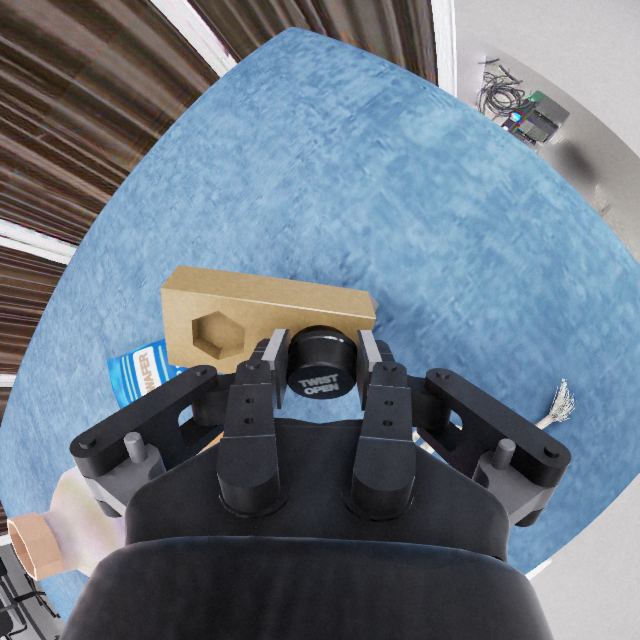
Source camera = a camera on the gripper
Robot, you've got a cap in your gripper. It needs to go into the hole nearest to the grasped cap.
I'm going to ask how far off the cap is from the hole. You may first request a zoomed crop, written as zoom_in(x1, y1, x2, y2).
zoom_in(240, 240, 410, 410)
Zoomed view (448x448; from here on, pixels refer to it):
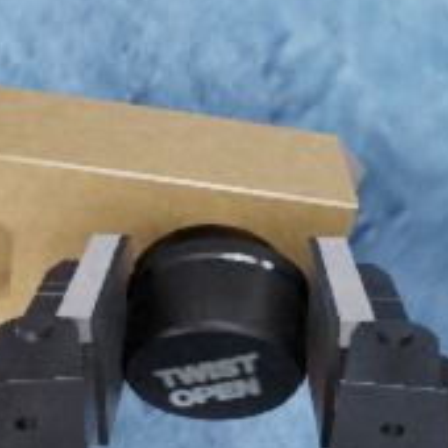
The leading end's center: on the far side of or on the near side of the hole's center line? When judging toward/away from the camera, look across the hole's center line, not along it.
near side
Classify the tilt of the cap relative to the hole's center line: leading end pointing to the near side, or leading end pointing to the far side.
near side
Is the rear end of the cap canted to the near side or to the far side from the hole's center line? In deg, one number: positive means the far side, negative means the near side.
+14
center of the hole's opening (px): [209, 291]
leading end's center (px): [218, 297]
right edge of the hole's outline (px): [291, 286]
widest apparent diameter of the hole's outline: 164 px
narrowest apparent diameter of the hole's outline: 126 px
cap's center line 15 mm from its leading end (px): [216, 369]
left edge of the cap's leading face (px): [126, 297]
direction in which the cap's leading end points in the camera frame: [0.03, -0.74, 0.67]
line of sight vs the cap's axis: 54°
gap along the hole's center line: 18.8 mm
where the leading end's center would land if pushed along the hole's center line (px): [214, 236]
